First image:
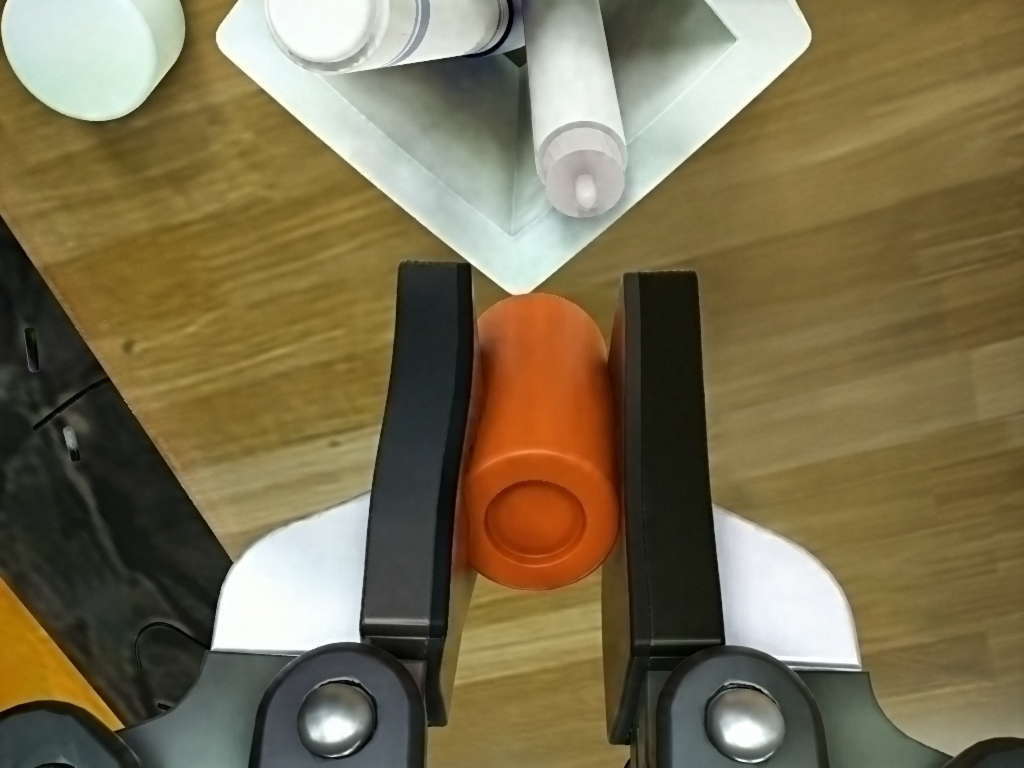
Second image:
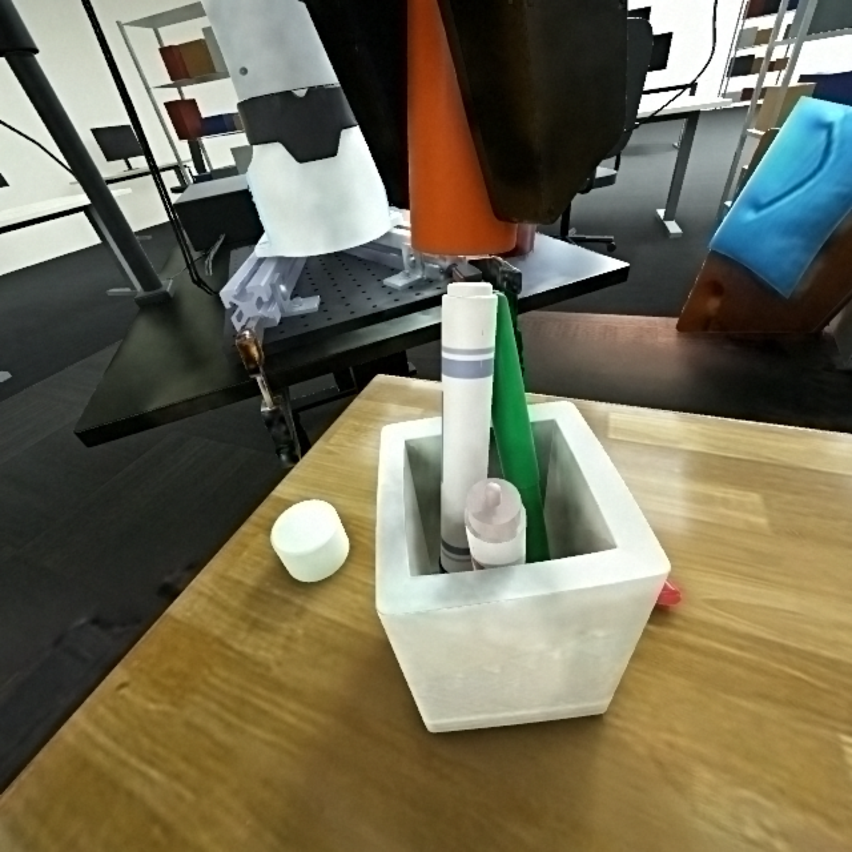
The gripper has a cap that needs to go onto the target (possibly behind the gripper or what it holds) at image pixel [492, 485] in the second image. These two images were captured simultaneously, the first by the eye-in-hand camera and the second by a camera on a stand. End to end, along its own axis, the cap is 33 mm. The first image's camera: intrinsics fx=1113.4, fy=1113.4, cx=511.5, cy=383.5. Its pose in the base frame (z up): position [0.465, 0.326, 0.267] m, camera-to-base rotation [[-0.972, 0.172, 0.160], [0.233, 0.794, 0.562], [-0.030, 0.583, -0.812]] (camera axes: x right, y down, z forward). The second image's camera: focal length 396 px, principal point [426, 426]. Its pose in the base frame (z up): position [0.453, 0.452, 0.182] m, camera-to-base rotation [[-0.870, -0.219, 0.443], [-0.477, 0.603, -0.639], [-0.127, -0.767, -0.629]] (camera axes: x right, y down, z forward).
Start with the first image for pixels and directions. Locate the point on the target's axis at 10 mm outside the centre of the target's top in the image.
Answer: [588, 234]
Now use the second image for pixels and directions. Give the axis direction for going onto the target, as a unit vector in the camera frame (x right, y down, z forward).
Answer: [0.13, 0.77, 0.63]
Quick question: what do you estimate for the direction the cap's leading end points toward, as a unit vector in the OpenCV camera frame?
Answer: [0.01, 0.84, 0.55]
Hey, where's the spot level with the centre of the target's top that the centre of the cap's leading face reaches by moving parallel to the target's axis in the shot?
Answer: [476, 461]
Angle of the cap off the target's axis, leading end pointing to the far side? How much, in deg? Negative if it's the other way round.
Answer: -7
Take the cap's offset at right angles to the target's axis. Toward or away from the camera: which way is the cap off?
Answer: Away from the camera
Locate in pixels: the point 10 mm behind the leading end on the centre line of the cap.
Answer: [465, 169]
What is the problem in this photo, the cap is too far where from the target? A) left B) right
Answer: A
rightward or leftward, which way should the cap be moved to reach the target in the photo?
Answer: rightward
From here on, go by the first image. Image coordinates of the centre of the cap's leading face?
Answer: [534, 358]
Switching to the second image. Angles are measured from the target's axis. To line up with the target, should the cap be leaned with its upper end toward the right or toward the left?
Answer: Its upper end should be leaned toward the left.
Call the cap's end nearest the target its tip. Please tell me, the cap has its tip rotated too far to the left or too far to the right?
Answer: Too far to the left.
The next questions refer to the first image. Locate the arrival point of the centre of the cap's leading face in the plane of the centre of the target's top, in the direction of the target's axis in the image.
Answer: [539, 177]
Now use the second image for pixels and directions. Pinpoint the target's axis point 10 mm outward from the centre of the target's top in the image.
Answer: [491, 451]
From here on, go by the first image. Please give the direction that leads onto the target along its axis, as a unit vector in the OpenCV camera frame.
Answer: [0.03, -0.58, 0.81]
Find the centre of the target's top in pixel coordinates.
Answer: [586, 202]
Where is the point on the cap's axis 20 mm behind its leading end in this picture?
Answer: [534, 448]
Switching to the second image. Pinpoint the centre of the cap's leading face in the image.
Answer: [462, 246]
